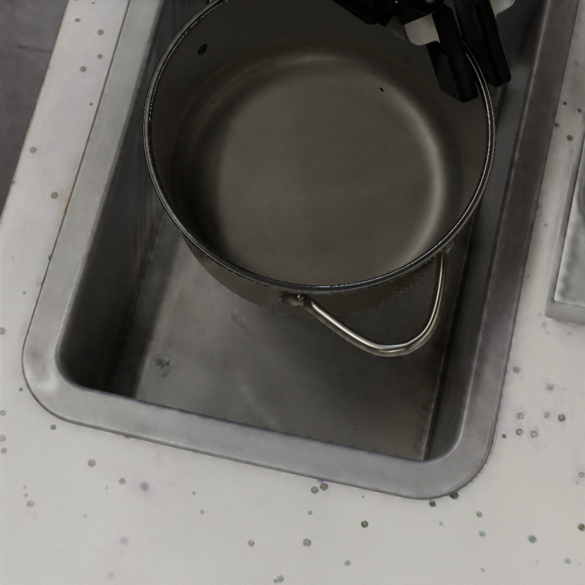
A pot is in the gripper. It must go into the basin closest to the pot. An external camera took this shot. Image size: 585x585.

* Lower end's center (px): [316, 183]
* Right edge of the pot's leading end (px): [445, 184]
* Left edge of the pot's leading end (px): [186, 183]
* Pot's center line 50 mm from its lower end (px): [319, 137]
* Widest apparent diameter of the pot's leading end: 258 px
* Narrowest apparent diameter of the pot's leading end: 239 px
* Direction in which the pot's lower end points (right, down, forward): [-0.01, 0.29, 0.96]
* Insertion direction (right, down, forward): [0.01, 0.35, 0.94]
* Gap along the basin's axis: 7.0 mm
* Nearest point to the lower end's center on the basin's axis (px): [312, 158]
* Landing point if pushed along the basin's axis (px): [316, 190]

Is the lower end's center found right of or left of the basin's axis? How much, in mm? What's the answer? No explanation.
Right, 1.4 mm

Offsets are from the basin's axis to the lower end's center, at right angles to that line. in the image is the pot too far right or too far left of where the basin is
too far right

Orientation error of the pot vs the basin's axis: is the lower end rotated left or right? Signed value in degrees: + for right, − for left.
-1

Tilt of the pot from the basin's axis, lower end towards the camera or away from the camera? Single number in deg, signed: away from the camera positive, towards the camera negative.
4

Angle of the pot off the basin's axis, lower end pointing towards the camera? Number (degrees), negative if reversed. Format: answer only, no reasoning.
-4

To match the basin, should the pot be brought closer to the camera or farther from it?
Farther

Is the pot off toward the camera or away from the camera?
toward the camera
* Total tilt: 4°
